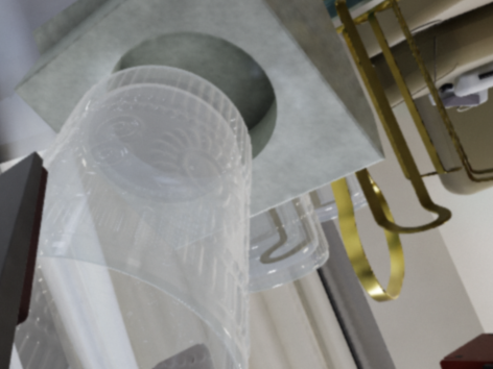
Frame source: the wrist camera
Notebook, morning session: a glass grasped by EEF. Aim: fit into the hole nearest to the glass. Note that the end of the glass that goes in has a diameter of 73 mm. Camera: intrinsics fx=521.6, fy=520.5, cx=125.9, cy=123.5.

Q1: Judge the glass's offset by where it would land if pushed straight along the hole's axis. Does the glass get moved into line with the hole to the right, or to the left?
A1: right
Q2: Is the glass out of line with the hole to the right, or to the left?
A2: left
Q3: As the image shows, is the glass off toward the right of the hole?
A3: No
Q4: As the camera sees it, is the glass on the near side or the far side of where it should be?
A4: the far side
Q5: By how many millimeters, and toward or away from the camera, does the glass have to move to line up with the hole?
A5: 2.5 mm toward the camera.
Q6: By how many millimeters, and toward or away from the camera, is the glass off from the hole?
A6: 2.5 mm away from the camera.
